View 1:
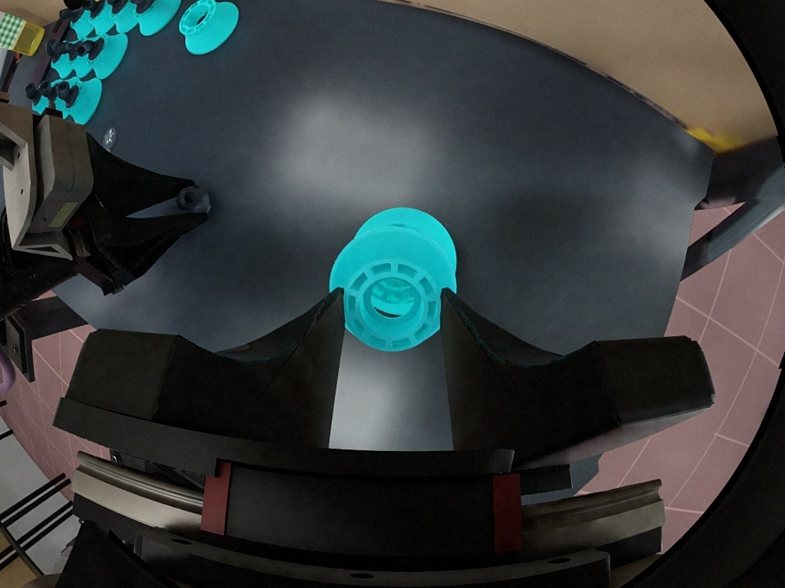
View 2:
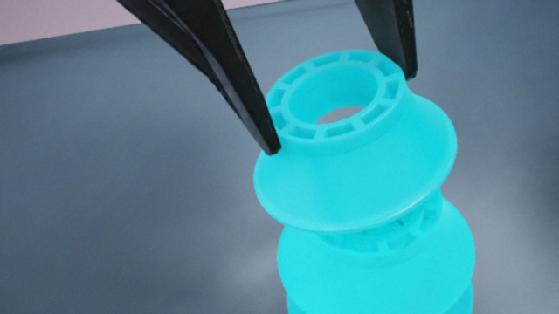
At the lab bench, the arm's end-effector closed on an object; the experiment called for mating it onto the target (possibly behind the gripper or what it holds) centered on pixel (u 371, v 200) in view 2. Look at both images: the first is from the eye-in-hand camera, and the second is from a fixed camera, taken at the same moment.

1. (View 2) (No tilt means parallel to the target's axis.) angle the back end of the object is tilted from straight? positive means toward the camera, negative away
-6°
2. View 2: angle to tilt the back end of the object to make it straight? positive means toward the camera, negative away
+6°
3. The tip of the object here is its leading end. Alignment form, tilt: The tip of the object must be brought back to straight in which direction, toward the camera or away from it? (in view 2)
The tip must be brought back 6° away from the camera.
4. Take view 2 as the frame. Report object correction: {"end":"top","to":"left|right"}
{"end":"top","to":"right"}
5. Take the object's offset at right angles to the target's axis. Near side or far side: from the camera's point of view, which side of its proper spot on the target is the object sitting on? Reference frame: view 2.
Far side
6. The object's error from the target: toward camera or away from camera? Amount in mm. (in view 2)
Away from camera, 11.3 mm.
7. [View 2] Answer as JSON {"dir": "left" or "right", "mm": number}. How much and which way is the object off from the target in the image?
{"dir": "left", "mm": 4.6}
